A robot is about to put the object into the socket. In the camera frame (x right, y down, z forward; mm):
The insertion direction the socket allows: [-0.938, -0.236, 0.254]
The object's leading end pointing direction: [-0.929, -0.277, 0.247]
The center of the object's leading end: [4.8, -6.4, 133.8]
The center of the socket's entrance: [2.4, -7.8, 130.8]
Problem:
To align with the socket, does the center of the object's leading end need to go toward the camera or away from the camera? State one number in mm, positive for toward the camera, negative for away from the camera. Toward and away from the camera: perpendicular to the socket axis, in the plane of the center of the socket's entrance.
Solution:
3.5
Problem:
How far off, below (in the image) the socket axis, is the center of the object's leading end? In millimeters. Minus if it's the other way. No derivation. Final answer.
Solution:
1.0
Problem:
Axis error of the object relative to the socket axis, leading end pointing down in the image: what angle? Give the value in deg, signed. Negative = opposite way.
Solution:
-2
